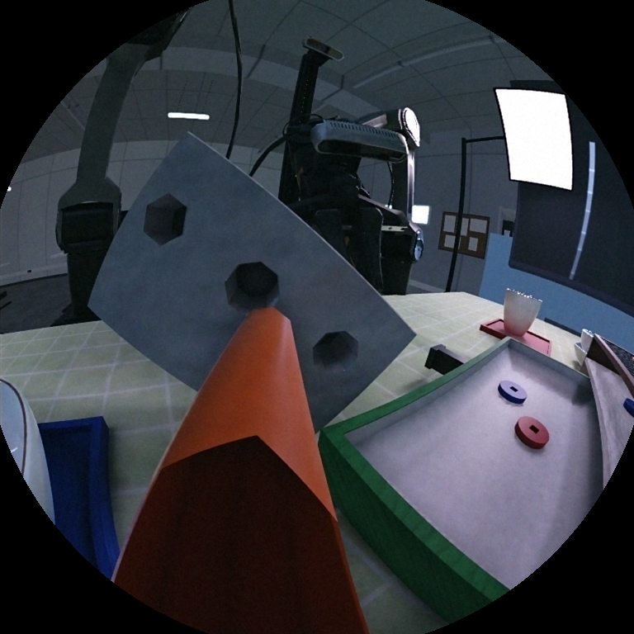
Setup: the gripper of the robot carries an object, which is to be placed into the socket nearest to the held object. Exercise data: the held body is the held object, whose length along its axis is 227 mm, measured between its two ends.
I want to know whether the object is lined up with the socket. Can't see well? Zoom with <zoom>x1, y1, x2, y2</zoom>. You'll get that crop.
<zoom>30, 250, 340, 560</zoom>
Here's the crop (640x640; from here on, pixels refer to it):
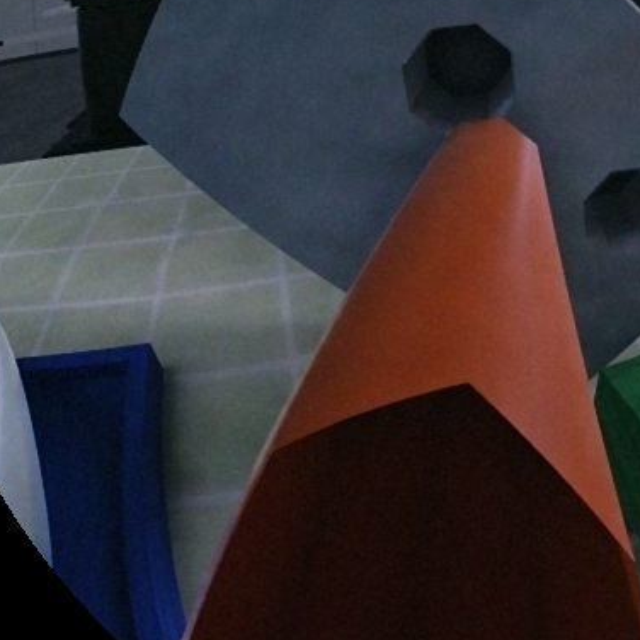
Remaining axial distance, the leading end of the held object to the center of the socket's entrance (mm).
Can't tell exactly when looking along the axis: probably 5 to 16 mm. A look from the side would help.
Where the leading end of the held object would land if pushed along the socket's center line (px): (487, 148)
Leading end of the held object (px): (487, 171)
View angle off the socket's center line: 14 degrees
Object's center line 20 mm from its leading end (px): (477, 219)
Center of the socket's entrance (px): (459, 82)
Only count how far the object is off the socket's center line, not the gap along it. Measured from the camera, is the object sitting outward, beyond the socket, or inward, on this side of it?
Outward
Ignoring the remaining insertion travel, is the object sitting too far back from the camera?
Yes.
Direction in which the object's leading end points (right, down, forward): [-0.16, -0.21, 0.97]
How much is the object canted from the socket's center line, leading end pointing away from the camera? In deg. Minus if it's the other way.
+8
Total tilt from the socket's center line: 9 degrees
